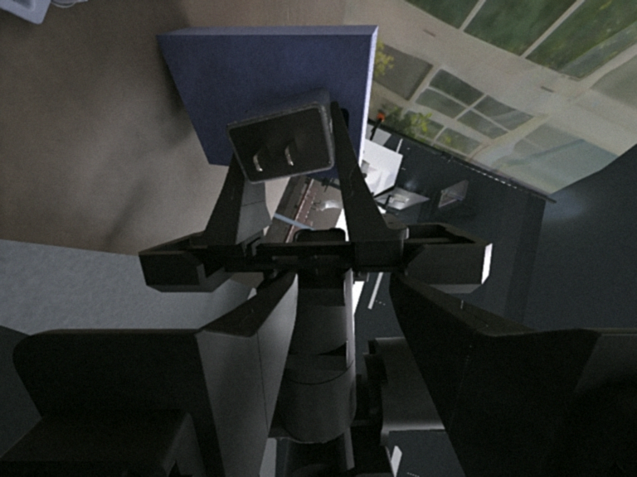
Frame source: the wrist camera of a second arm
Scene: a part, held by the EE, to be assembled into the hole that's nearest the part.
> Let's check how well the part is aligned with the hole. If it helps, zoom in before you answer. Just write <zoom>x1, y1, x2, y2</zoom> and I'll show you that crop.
<zoom>180, 40, 360, 220</zoom>
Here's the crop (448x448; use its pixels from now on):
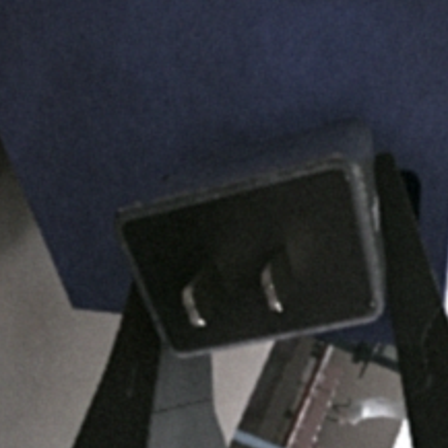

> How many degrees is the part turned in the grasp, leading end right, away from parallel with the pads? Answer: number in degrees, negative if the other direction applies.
-1

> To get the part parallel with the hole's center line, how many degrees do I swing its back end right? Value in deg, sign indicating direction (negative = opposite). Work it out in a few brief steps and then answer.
Leading end at [292, 200]
50 mm back along its center line: [253, 266]
If it were straight, that would be at [211, 307]
The difference has a component of 45.9 px right
At about 5.28 px/mm, that's 45.9 / 5.28 = 8.7 mm
Its back end leans asin(8.7 / 50) = 10° that way, so its leading end points left
Final answer: -10

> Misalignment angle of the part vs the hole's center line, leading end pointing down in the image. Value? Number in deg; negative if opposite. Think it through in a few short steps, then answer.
Leading end at [292, 200]
50 mm back along its center line: [253, 266]
If it were straight, that would be at [211, 307]
The difference has a component of 43.6 px up in the image
At about 5.23 px/mm, that's 43.6 / 5.23 = 8.3 mm
Its back end leans asin(8.3 / 50) = 10° that way, so its leading end points down in the image
Final answer: +10

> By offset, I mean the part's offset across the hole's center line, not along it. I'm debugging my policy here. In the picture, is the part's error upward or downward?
Upward

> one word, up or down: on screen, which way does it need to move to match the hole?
down

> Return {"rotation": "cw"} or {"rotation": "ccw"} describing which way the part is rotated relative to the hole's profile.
{"rotation": "ccw"}

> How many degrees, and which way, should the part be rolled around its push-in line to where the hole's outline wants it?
13° clockwise.

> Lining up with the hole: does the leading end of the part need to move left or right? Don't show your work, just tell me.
right

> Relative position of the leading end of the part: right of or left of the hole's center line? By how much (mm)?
left, 8.3 mm

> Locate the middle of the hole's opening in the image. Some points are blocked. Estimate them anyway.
[334, 225]

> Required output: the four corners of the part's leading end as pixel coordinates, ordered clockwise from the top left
[189, 159], [367, 112], [389, 239], [229, 274]

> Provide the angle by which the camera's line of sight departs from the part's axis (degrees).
15°

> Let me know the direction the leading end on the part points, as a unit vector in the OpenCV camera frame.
[0.07, -0.62, 0.78]

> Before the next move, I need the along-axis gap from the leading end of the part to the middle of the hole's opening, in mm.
7.4 mm

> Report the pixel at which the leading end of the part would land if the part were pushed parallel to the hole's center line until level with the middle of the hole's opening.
[301, 188]

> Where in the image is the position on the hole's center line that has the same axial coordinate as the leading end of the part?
[326, 237]

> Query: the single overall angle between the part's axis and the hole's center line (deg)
14°
